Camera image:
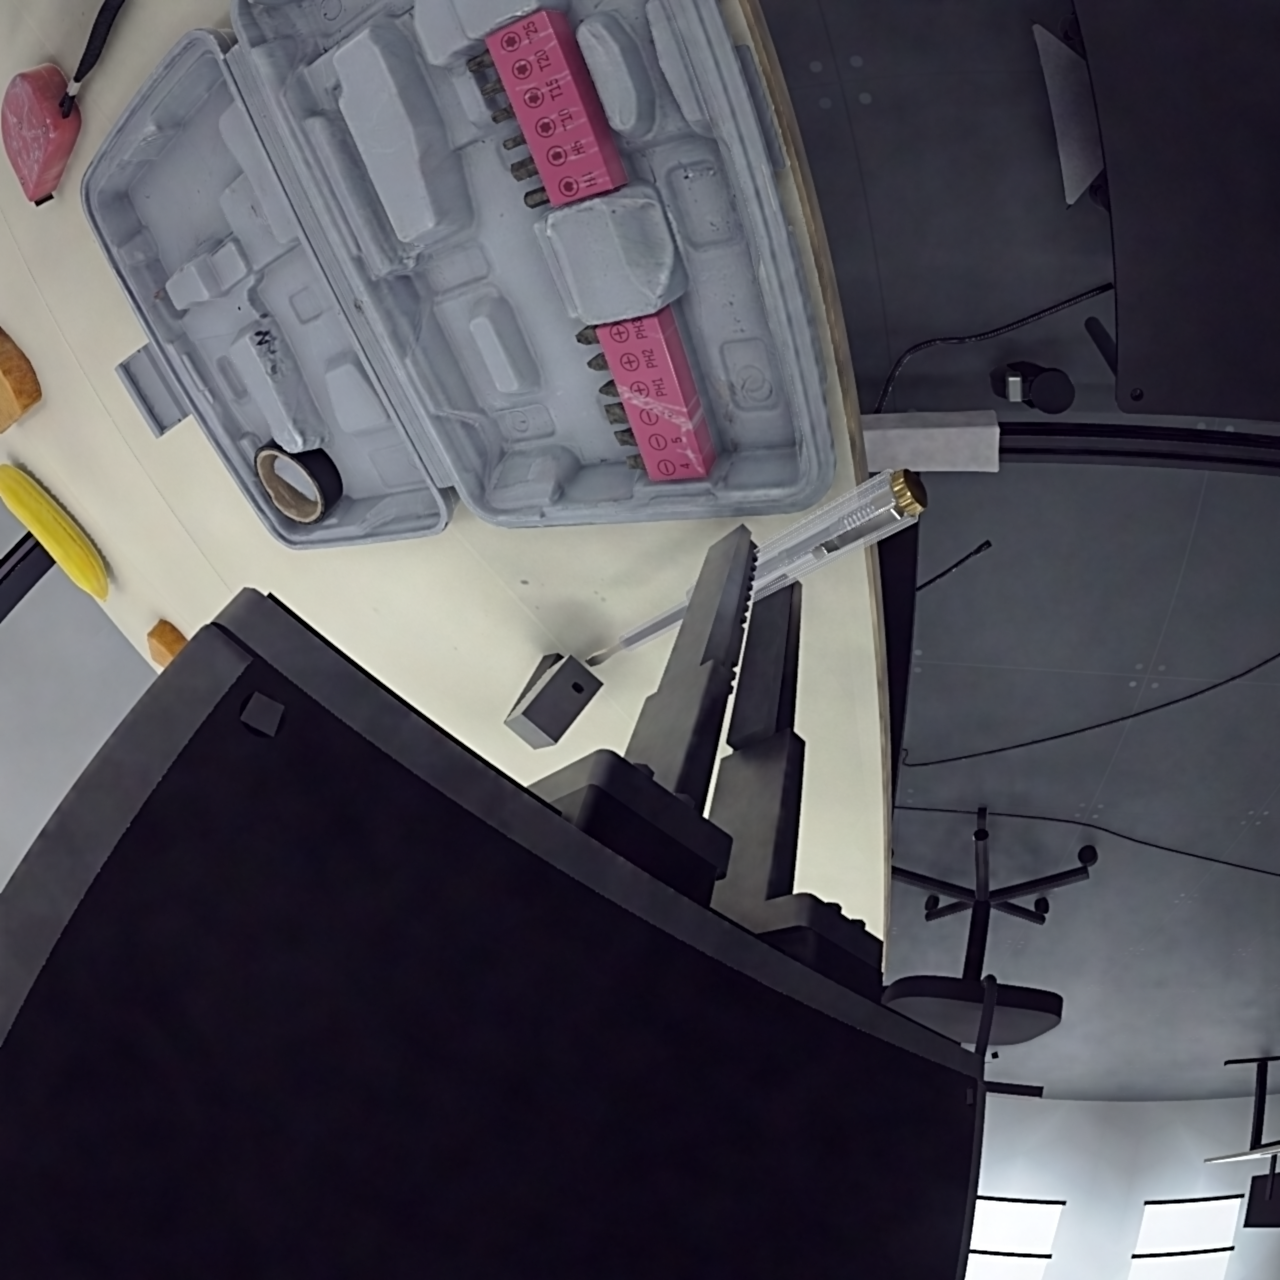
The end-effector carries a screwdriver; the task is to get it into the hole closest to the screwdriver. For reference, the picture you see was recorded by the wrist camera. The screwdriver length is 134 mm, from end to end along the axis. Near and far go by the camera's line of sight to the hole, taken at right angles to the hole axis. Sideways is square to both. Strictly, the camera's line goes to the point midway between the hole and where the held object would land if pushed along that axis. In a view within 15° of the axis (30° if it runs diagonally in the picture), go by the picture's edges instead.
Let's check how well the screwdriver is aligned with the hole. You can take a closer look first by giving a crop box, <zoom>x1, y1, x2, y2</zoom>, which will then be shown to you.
<zoom>540, 630, 640, 730</zoom>
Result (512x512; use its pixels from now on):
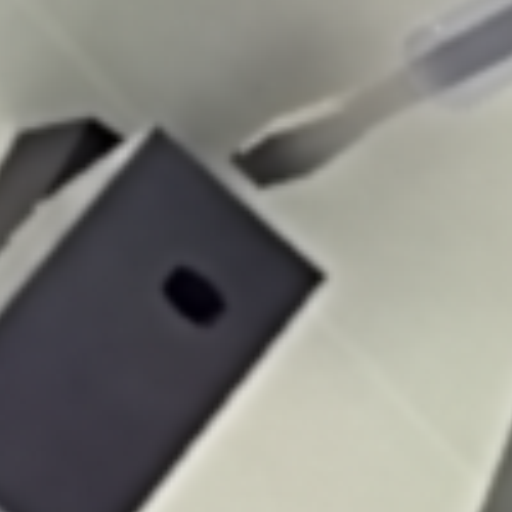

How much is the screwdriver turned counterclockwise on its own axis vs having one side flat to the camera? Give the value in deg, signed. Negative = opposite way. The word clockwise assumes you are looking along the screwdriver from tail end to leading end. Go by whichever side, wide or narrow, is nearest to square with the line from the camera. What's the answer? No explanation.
+22

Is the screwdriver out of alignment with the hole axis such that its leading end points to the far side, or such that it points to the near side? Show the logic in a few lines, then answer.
If it were straight, the screwdriver would be seen about 19° from end-on
It's seen about 38° from end-on
Its tail end leans 38 - 19 = 19° to the far side, so its leading end points to the near side
Answer: Near side
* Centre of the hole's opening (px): (194, 297)
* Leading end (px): (245, 173)
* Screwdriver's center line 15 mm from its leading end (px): (368, 107)
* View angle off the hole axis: 17 deg
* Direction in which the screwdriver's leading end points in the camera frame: [-0.60, 0.32, 0.74]
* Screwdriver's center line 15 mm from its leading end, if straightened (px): (310, 133)
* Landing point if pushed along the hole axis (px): (185, 209)
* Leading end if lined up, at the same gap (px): (255, 266)
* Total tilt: 18 deg
